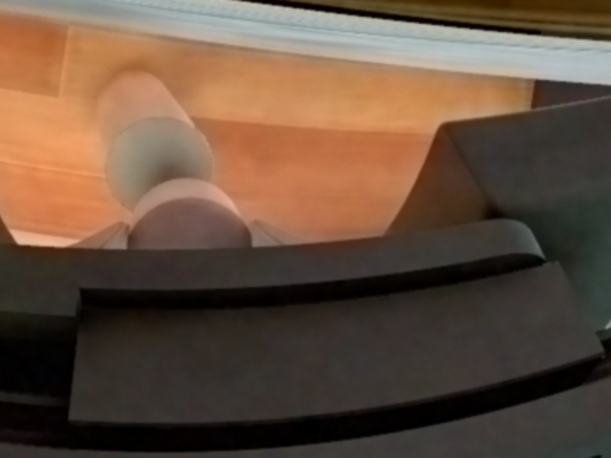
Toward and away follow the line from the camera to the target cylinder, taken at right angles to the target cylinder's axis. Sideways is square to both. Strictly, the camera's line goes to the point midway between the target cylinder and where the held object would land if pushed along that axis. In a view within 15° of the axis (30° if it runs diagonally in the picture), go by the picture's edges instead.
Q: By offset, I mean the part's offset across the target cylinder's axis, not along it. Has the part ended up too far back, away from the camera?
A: Yes
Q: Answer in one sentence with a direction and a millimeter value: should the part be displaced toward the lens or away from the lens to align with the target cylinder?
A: It should be displaced 15.8 mm toward the lens.
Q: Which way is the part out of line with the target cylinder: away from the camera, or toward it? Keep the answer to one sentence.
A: It is out of line away from the camera.
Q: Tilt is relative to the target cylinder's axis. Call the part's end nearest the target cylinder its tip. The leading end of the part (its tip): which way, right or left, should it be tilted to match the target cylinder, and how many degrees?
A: Left, 3°
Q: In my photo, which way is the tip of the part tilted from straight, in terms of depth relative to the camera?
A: Away from the camera
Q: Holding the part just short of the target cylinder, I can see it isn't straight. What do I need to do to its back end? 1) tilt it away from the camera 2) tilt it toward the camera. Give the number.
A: 1
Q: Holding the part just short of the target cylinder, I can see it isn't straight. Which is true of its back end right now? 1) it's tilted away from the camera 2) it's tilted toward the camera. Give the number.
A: 2
